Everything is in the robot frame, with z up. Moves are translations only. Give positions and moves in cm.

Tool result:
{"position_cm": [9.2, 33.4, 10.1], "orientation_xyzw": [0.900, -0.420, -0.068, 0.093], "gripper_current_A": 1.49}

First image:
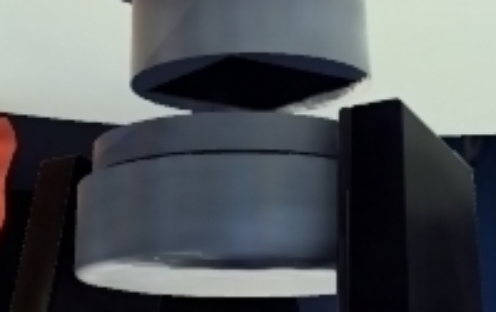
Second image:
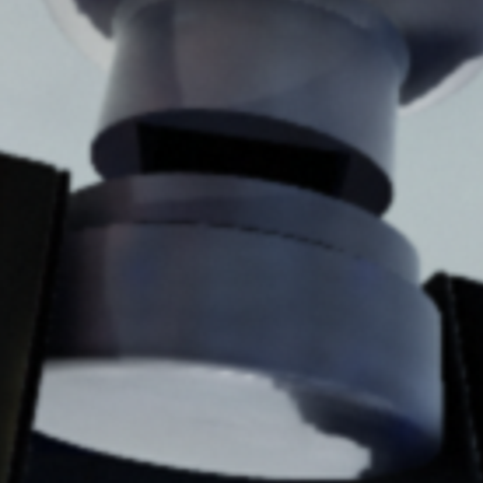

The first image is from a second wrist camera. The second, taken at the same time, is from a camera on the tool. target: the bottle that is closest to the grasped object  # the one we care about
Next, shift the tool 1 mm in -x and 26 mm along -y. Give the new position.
[9.1, 30.8, 10.1]
